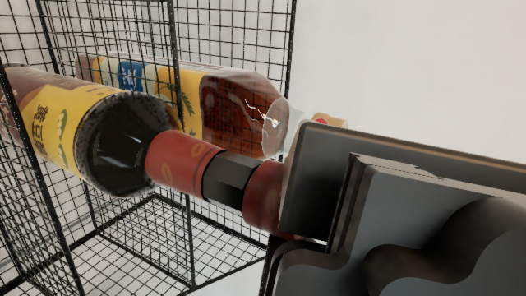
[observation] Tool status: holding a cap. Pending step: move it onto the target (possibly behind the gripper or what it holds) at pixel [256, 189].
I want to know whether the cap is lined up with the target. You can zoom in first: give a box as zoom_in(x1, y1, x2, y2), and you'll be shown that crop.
zoom_in(200, 130, 320, 250)
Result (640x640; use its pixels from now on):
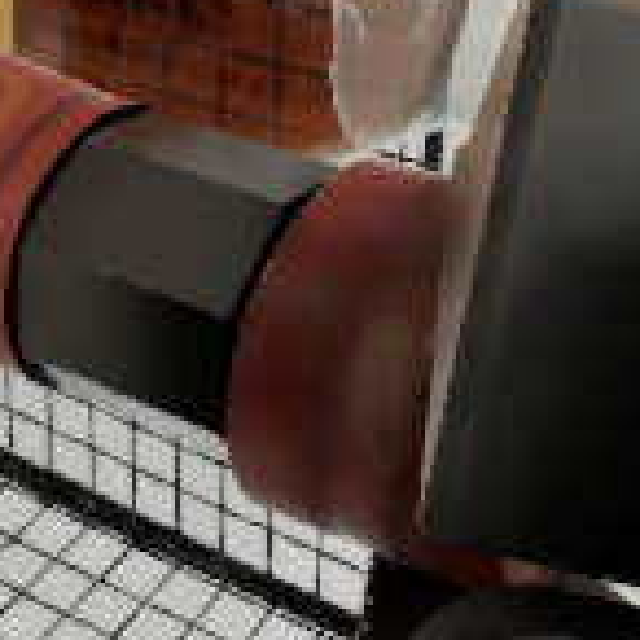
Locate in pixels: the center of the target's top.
(302, 319)
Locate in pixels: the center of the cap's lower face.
(315, 326)
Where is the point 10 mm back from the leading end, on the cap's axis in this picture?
(416, 363)
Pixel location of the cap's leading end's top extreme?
(376, 157)
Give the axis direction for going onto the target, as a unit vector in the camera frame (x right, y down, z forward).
[-0.87, -0.25, 0.43]
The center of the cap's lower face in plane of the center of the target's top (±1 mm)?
Yes
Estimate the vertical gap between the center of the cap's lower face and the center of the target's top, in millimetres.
0.4 mm
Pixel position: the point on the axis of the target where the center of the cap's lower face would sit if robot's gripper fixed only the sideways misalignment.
(305, 321)
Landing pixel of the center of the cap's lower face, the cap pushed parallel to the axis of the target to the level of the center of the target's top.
(312, 324)
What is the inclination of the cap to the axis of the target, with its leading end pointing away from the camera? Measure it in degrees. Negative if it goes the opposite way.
+1
